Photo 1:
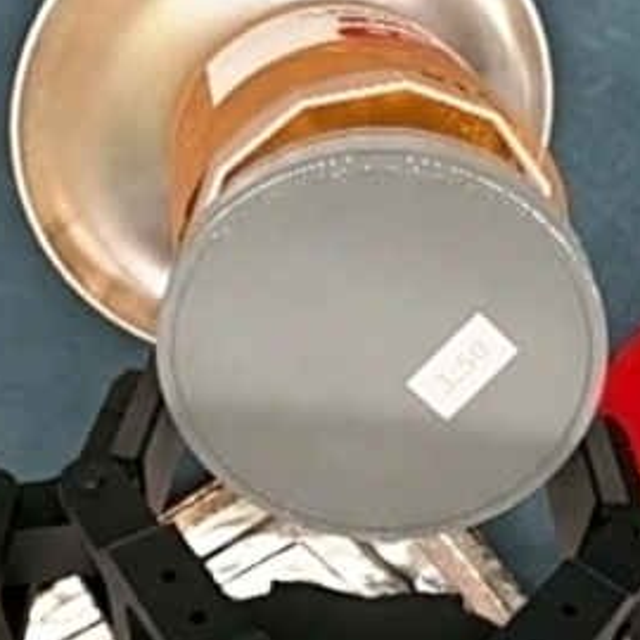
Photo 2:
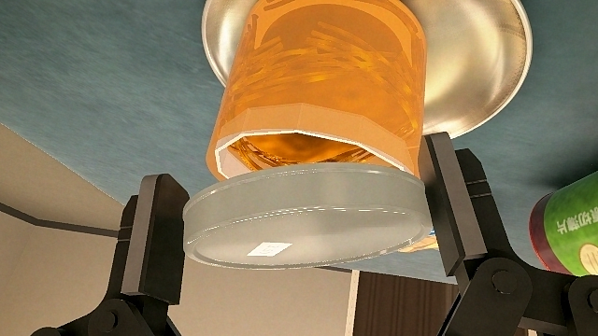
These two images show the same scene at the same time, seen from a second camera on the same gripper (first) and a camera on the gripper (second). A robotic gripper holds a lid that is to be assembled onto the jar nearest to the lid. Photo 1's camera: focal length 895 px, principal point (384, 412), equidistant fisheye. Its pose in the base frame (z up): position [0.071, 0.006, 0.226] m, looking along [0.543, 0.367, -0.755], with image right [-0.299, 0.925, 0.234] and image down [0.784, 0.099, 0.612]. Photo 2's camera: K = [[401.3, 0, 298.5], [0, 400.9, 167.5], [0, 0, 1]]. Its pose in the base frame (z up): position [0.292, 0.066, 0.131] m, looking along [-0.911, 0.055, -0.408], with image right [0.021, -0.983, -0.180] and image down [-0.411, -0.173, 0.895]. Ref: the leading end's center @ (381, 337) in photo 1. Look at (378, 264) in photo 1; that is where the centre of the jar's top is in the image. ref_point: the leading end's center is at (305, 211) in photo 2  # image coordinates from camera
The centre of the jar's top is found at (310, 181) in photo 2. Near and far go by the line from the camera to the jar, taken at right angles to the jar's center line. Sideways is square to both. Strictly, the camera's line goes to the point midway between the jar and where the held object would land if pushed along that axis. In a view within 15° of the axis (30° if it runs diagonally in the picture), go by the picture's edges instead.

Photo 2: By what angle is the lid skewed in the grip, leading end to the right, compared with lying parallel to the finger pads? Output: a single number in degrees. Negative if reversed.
0
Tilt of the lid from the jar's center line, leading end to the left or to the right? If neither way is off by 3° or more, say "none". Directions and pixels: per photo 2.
left
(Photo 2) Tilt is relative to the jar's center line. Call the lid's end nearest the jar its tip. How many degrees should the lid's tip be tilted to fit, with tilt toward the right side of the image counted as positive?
15°
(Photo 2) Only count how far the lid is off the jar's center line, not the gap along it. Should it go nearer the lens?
No
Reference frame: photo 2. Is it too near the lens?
Yes
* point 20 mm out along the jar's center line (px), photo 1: (402, 315)
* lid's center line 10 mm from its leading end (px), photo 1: (380, 364)
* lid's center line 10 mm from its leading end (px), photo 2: (308, 238)
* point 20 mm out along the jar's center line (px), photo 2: (301, 230)
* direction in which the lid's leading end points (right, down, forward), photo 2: [-0.08, -0.91, 0.40]
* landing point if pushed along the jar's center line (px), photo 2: (312, 173)
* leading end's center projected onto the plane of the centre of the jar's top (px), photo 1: (364, 298)
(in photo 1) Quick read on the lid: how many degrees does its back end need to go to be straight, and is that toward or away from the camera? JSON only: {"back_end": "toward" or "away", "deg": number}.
{"back_end": "away", "deg": 10}
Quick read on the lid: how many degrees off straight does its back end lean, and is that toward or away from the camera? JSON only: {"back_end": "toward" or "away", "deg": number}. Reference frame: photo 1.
{"back_end": "toward", "deg": 10}
